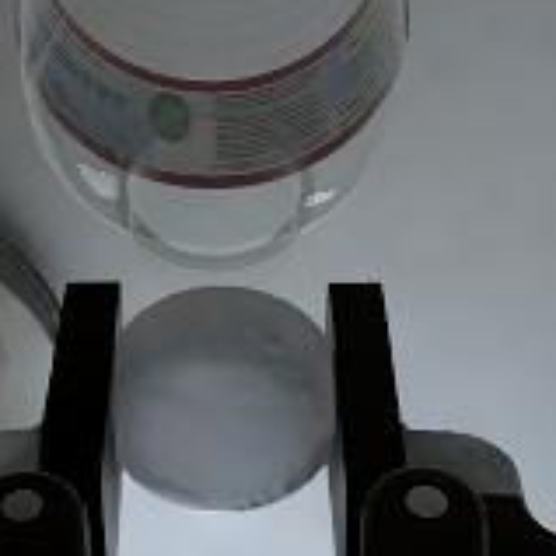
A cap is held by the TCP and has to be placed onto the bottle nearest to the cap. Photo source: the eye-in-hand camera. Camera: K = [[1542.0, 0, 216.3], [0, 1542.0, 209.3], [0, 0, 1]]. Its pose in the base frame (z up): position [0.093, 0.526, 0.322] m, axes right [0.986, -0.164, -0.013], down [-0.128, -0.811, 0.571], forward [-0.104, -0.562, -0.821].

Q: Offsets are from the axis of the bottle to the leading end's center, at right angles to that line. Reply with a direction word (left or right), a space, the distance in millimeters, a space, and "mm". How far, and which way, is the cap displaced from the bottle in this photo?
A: right 1.6 mm
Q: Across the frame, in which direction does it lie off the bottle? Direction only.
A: right
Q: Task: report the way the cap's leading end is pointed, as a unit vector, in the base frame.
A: [0.00, 0.00, -1.00]
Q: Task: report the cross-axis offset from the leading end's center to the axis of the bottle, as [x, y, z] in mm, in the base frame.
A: [-0.3, 7.0, 0.0]
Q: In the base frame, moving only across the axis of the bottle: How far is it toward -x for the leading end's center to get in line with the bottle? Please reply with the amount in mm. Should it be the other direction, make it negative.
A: 0.3
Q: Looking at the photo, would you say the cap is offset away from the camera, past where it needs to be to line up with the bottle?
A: Yes
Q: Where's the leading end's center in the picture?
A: [222, 373]
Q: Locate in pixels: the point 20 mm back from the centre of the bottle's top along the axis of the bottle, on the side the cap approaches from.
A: [210, 329]
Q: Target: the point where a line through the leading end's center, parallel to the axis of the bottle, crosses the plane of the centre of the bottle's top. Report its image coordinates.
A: [224, 275]
